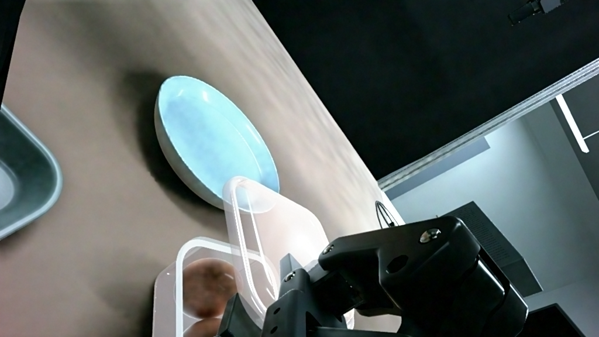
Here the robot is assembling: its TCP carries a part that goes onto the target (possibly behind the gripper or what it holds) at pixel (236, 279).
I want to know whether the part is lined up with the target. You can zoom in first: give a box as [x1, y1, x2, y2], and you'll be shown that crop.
[150, 87, 400, 337]
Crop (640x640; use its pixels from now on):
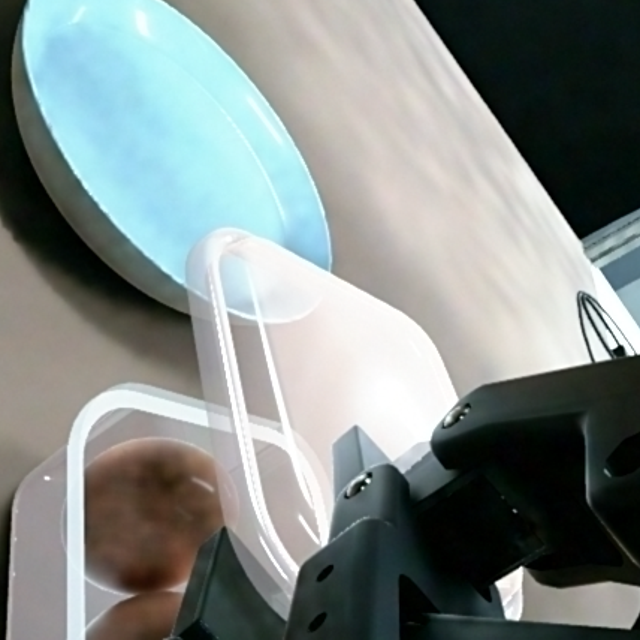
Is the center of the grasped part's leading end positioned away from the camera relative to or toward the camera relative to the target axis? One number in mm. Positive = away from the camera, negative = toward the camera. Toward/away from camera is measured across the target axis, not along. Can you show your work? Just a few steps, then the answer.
Leading end at x=354, y=430, target at x=222, y=491
Gap along the axis ≈ 39.8 mm
Pushed straight on, it lands at x=240, y=491
Its miss has a component of 16.8 px away from the camera
Scale that way ≈ 2.43 px/mm
Offset = 16.8 / 2.43 = 6.9 mm
So: 6.9
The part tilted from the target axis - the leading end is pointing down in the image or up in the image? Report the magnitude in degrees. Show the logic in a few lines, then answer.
Leading end at x=354, y=430
10 mm back along its center line: x=383, y=410
If it were straight, that would be at x=385, y=414
The difference has a component of 4.0 px up in the image
At about 4.07 px/mm, that's 4.0 / 4.07 = 1.0 mm
Its back end leans asin(1.0 / 10) = 6° that way, so its leading end points down in the image
So: 6 deg down
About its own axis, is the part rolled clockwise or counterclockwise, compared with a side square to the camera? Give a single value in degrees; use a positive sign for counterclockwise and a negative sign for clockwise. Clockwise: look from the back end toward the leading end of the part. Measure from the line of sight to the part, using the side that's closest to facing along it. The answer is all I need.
-30
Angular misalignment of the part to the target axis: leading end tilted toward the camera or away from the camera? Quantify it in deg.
0 deg
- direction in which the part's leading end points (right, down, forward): [-0.75, 0.59, 0.29]
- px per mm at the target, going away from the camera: 2.5
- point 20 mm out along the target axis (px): x=279, y=461
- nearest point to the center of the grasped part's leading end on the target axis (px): x=339, y=429
